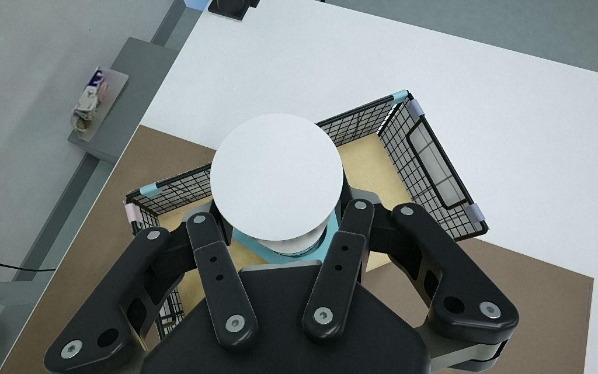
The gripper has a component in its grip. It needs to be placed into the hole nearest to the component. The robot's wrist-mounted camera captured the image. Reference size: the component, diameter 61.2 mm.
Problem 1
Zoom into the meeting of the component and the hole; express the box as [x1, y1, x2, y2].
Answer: [200, 120, 390, 310]
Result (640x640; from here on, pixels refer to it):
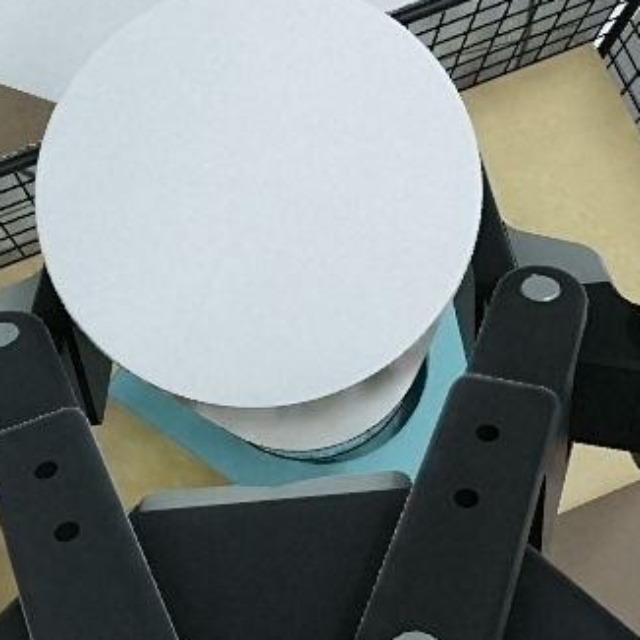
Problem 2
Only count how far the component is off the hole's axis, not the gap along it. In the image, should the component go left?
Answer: No
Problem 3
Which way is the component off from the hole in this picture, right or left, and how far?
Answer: Left, 4 mm
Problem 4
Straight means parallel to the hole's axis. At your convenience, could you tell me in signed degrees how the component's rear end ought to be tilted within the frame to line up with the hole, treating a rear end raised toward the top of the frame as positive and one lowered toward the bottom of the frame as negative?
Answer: +2°
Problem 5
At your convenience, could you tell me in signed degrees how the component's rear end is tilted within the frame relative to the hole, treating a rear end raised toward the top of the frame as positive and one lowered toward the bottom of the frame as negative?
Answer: -2°
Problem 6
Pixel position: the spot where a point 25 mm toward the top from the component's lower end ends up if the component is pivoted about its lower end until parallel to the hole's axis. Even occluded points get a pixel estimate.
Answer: [305, 338]
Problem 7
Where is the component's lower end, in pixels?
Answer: [308, 354]
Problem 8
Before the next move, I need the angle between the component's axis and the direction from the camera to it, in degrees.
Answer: 7
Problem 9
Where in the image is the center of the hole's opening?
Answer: [323, 355]
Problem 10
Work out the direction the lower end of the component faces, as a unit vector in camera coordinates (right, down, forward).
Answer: [0.01, 0.24, 0.97]
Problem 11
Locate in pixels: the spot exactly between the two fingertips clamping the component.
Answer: [277, 191]
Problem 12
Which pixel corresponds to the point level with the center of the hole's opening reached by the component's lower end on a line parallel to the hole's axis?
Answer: [310, 359]
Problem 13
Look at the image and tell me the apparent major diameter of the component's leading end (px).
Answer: 211
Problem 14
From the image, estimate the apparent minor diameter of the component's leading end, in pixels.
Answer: 208
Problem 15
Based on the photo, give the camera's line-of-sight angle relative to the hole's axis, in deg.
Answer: 9
